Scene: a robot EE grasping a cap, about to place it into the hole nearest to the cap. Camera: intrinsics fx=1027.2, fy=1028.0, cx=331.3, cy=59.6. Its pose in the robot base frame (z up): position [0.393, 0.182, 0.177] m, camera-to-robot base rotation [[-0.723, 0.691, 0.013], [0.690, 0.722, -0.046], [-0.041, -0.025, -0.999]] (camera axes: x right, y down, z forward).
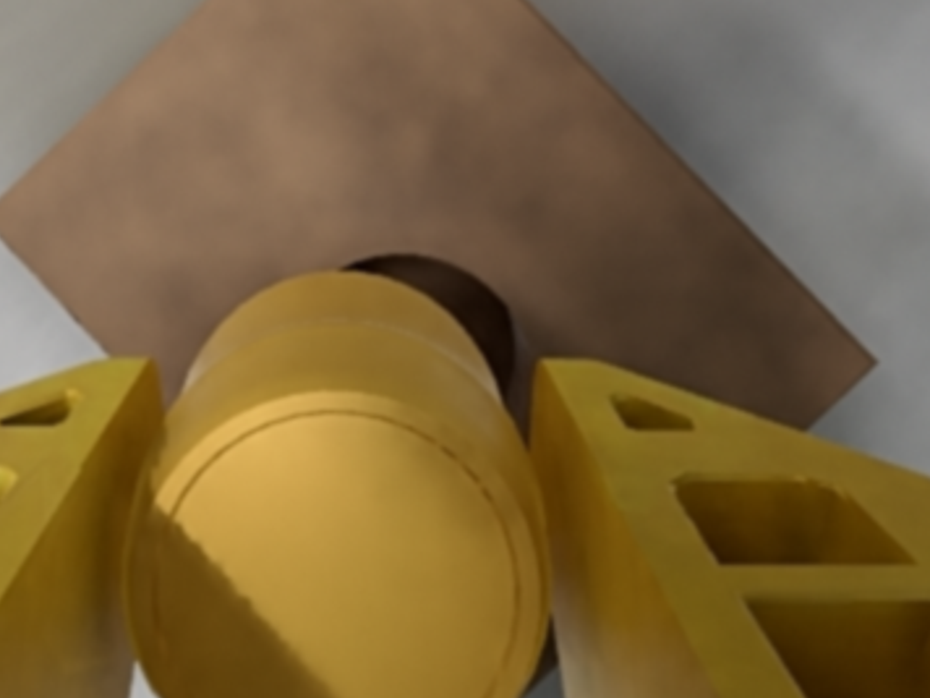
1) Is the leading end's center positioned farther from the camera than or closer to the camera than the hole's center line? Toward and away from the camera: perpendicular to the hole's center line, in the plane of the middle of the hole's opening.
closer
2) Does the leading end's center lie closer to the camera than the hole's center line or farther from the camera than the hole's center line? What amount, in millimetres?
closer, 6 mm
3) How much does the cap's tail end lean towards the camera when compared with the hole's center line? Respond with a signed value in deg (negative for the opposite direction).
-1
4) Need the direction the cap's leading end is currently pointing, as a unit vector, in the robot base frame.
[0.00, -0.03, -1.00]
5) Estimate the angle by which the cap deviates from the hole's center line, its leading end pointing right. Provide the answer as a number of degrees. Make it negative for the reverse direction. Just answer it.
-1
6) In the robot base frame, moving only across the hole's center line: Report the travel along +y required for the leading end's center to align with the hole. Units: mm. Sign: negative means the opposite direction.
+10
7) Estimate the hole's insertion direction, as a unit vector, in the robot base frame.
[0.00, 0.00, -1.00]
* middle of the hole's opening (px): [402, 386]
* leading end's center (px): [340, 430]
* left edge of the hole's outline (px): [271, 385]
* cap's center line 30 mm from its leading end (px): [336, 569]
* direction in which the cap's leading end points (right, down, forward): [0.02, 0.01, 1.00]
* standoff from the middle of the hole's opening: 37 mm
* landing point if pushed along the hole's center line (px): [349, 342]
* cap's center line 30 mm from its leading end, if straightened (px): [327, 562]
